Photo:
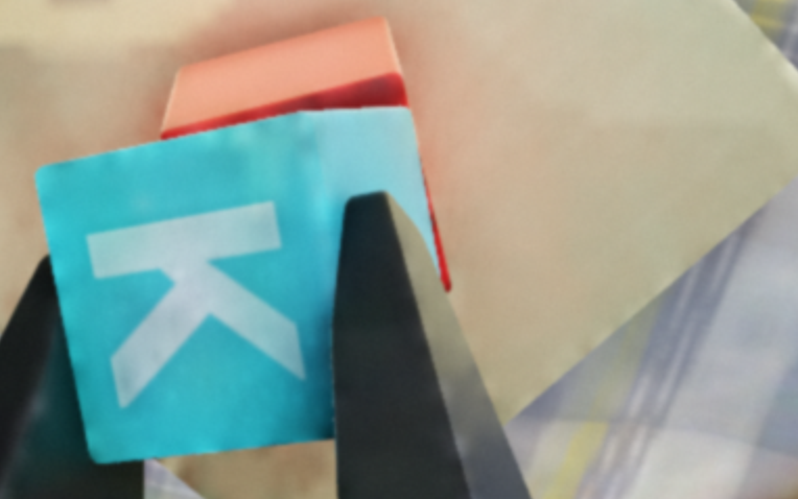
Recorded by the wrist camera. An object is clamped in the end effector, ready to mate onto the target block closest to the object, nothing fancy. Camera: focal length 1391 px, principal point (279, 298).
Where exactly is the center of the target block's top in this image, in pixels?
(308, 217)
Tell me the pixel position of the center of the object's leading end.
(313, 258)
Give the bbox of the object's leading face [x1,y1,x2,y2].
[174, 103, 460, 400]
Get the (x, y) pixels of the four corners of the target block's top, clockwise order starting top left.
(154, 134), (401, 69), (455, 296), (224, 351)
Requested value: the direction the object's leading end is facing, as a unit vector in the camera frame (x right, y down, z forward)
[0.38, -0.14, 0.91]
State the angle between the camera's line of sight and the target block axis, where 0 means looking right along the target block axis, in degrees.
21 deg
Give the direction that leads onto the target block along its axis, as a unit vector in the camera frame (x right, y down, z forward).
[0.01, -0.41, 0.91]
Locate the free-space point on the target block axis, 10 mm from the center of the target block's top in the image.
(310, 248)
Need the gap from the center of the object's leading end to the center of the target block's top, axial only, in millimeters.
13.9 mm
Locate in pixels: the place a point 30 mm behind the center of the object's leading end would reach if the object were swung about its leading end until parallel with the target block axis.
(318, 384)
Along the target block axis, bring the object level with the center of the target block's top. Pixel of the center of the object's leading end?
(311, 214)
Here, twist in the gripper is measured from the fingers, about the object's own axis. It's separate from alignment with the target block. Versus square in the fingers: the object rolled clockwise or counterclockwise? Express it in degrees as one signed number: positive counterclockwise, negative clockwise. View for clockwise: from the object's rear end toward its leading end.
-1
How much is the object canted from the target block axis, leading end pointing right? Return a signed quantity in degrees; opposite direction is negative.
22
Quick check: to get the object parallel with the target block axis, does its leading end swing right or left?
Left
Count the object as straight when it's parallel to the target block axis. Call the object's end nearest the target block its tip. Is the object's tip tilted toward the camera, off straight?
No.
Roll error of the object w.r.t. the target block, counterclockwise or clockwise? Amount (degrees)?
Clockwise, 1 deg
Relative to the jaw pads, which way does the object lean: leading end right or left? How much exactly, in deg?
0 deg
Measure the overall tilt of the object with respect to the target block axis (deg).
27 deg
